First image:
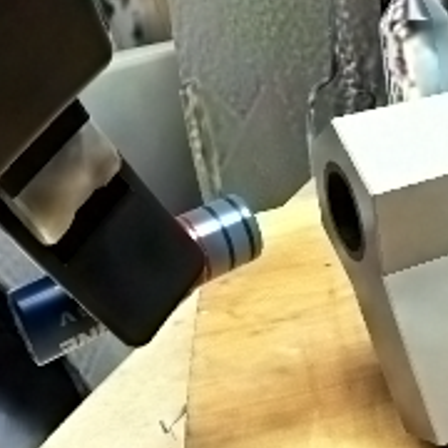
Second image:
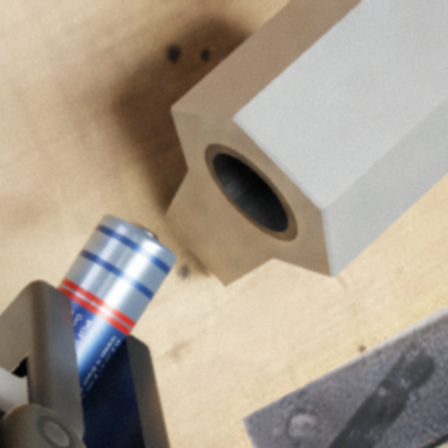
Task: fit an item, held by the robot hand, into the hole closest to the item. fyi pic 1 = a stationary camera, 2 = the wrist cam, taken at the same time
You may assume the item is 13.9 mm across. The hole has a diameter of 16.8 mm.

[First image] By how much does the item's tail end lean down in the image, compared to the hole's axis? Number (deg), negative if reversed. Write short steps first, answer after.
Leading end at (249, 223)
50 mm back along its center line: (23, 329)
If it were straight, that would be at (14, 294)
The difference has a component of 34.4 px down in the image
At about 5.63 px/mm, that's 34.4 / 5.63 = 6.1 mm
Its tail end leans asin(6.1 / 50) = 7° that way, so its leading end points up in the image
So: 7

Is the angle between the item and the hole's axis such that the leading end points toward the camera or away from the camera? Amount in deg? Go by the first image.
16° away

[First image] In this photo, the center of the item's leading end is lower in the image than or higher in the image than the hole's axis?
higher

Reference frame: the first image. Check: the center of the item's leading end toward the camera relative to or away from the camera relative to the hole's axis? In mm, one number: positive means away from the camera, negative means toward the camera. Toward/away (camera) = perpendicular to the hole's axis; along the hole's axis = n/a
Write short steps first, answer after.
The first image: leading end at (249, 223), hole at (343, 211)
The second image: leading end at (145, 229), hole at (250, 193)
Let g be the gap along the axis, d the offset away from the first image's camera, and s the offset downward in the first image
s ≈ -2.9 mm
In the first image it looks 18.9 mm out along the axis: 0.96 g + 0.29 d = 18.9
In the second image it looks -6.9 mm across the axis (down is positive): -1.0 d - 0.05 s = -6.9
Solving: g = 17.6 mm, d = 7.0 mm
So: 7.0
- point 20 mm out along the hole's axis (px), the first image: (248, 239)
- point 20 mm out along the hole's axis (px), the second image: (160, 274)
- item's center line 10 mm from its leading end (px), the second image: (111, 282)
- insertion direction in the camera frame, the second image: [0.74, -0.67, 0.07]
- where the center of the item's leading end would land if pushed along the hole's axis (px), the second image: (225, 156)
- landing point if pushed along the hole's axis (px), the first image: (329, 200)
